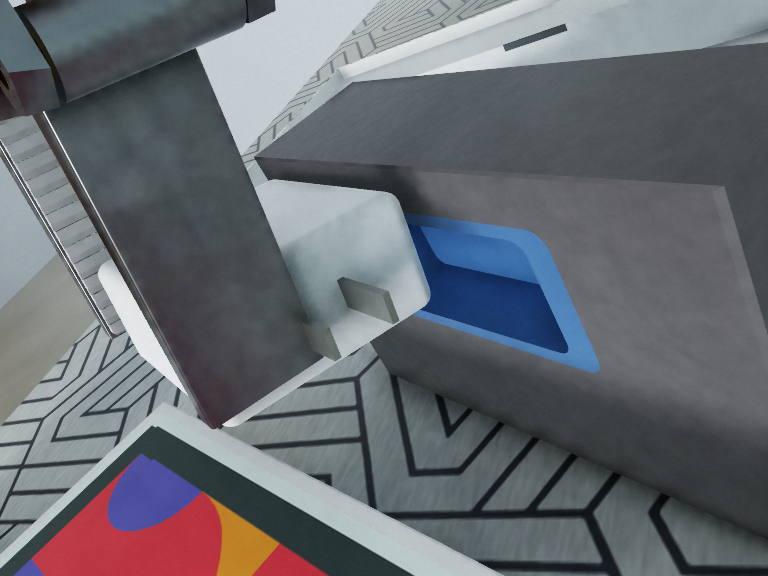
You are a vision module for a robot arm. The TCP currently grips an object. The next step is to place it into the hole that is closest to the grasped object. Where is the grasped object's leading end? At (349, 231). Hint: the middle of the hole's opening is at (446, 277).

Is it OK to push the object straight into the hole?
No. Swing the object's back end 10 deg toward the bottom of the picture and 3 deg further from the camera, pivoting on its leading end. Move the object 2.3 cm toward the bottom of the picture and 1.0 cm nearer to the camera. Then slide it straight in.
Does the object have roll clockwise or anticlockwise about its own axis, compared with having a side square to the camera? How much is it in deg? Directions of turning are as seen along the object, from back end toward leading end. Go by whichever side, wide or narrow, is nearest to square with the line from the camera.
Clockwise, 19 deg
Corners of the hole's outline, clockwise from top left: (343, 213), (520, 242), (573, 356), (396, 302)
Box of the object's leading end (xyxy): [276, 176, 438, 300]
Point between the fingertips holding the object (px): (202, 351)
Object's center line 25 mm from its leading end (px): (257, 282)
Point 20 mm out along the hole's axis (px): (384, 336)
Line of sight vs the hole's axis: 65 deg
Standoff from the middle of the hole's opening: 0.6 cm
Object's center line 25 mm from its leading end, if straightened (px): (268, 300)
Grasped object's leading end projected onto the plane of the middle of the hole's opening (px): (367, 216)
